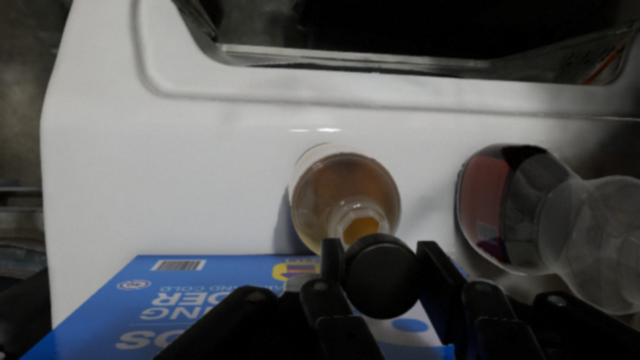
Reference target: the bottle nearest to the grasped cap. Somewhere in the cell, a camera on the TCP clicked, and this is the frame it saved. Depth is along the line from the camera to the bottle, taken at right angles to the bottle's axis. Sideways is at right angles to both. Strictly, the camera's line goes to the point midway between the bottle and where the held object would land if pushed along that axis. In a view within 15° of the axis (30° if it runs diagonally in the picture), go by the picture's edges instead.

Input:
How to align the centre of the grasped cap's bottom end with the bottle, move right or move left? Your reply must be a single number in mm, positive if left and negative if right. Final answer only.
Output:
-2
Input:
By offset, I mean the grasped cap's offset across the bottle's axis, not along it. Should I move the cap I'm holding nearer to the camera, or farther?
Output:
I should move it nearer.
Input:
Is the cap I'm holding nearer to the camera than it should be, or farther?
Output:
It's farther than it should be.
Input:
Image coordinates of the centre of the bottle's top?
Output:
(365, 238)
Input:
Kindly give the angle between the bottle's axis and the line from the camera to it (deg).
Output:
19
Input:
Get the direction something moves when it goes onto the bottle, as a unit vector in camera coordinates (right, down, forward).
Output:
[-0.06, -0.15, 0.99]
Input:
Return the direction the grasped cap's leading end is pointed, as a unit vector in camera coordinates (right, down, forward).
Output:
[-0.04, -0.07, 1.00]
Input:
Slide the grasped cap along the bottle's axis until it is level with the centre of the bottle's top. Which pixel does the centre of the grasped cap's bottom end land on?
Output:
(364, 246)
